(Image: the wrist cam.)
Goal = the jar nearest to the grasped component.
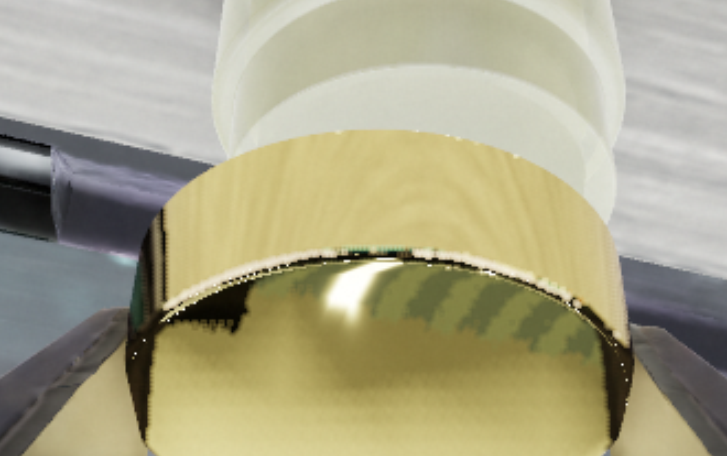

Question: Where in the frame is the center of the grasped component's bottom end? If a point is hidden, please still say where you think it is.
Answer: (378, 288)
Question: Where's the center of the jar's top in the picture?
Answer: (420, 202)
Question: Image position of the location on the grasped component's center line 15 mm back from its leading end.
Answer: (378, 405)
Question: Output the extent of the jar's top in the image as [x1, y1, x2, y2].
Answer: [224, 63, 616, 314]
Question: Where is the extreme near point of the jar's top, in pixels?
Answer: (421, 63)
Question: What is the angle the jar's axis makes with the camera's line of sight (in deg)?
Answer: 51.1 degrees
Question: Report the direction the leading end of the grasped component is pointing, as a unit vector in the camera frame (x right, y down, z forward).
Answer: [0.00, -0.70, 0.71]
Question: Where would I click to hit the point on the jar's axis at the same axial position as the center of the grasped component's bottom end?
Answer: (422, 288)
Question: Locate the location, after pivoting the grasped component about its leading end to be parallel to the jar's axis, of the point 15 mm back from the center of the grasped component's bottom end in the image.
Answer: (378, 405)
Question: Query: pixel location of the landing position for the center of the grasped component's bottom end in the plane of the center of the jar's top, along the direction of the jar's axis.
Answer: (379, 203)
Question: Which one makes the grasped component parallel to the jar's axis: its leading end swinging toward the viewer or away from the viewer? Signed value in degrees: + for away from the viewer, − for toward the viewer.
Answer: -0.1
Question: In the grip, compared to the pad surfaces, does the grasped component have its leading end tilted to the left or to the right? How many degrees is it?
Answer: Left, 0.8 degrees
